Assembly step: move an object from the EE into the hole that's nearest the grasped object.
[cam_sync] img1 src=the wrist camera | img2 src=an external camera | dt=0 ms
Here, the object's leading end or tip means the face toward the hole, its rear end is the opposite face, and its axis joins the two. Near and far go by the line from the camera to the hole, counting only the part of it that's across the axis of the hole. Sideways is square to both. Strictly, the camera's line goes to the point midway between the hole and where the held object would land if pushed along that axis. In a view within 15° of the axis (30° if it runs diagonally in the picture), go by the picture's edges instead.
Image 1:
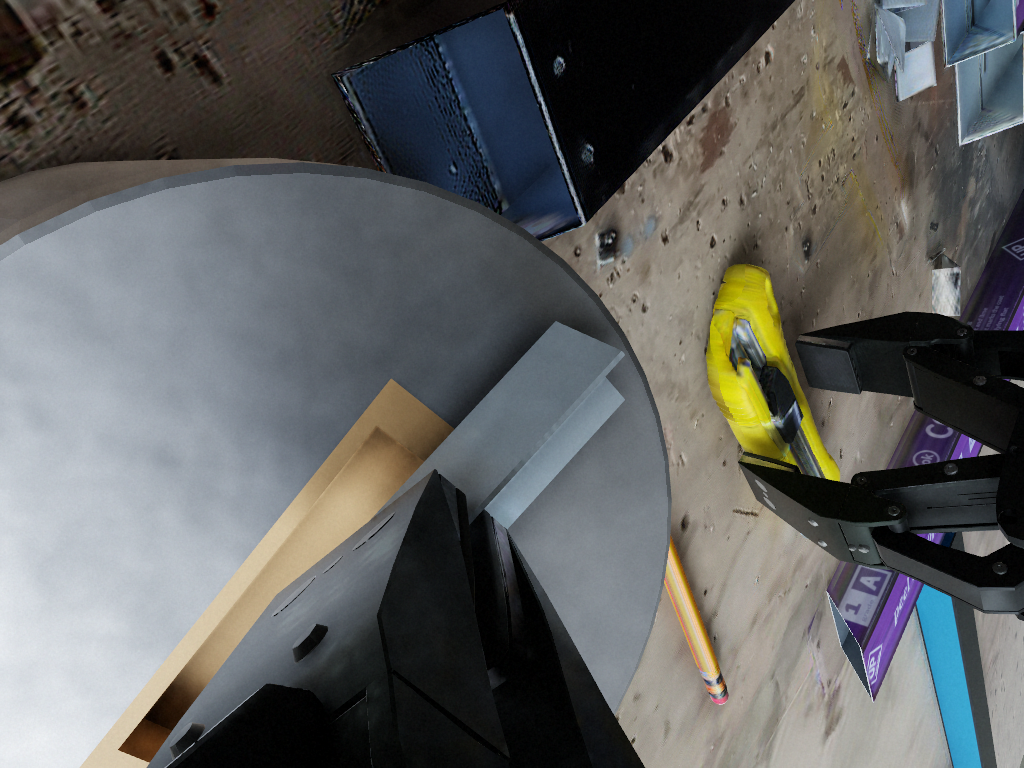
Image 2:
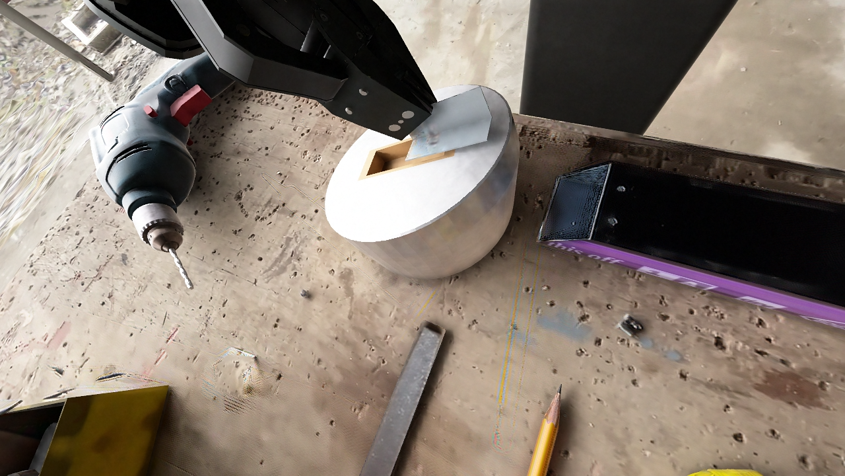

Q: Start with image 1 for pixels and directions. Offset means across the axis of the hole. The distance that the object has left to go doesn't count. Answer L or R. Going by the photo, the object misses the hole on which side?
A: R
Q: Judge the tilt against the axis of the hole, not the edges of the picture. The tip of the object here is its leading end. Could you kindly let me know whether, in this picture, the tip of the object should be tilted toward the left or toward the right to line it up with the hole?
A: The tip should be tilted toward the left.
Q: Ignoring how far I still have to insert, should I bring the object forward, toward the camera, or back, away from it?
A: I should bring it back.
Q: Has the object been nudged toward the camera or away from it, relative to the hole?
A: Toward it
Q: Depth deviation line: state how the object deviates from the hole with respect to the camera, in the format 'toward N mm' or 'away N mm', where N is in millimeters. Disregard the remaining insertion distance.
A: toward 2.1 mm
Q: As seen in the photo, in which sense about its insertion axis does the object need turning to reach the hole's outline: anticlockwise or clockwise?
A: anticlockwise
